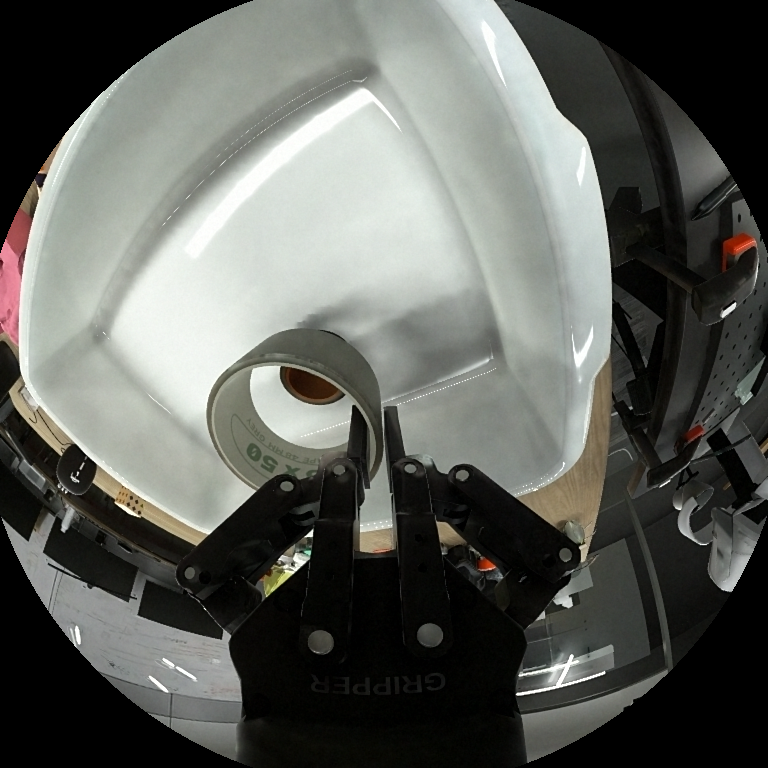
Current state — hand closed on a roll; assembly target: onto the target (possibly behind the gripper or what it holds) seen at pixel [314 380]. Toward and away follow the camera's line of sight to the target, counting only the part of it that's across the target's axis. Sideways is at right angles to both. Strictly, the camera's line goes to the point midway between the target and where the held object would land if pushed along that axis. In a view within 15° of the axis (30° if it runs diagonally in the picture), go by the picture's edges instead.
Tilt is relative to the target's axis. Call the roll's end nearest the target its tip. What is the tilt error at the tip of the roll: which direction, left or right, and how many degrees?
Right, 4°
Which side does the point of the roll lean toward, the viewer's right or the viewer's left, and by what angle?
The viewer's right, 4°
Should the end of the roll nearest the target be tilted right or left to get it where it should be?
left
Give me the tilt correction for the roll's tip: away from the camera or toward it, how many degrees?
Toward the camera, 17°
